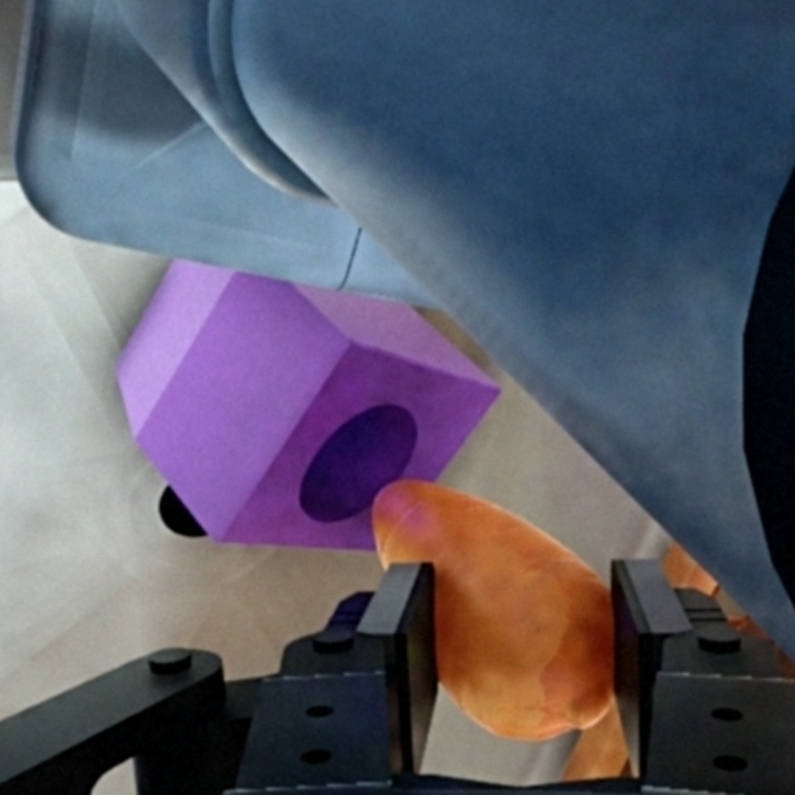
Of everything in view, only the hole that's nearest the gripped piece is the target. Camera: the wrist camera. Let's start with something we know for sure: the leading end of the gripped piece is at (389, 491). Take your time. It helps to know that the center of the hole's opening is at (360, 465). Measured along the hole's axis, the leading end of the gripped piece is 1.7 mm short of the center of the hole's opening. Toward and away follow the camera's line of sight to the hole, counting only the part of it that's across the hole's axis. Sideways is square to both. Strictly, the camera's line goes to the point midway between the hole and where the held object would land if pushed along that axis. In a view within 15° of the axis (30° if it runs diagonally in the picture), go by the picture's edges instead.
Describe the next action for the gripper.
Tilt the gripped piece's back end 8° farther from the camera, pivoting on its leading end. Move the gripped piece 11 mm closer to the camera. Then guide it straight in.
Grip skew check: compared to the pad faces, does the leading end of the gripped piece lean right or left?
Left
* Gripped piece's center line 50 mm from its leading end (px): (560, 673)
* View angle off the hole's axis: 59°
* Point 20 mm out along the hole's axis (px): (429, 538)
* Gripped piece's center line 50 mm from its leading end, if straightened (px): (571, 684)
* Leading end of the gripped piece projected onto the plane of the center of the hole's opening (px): (384, 486)
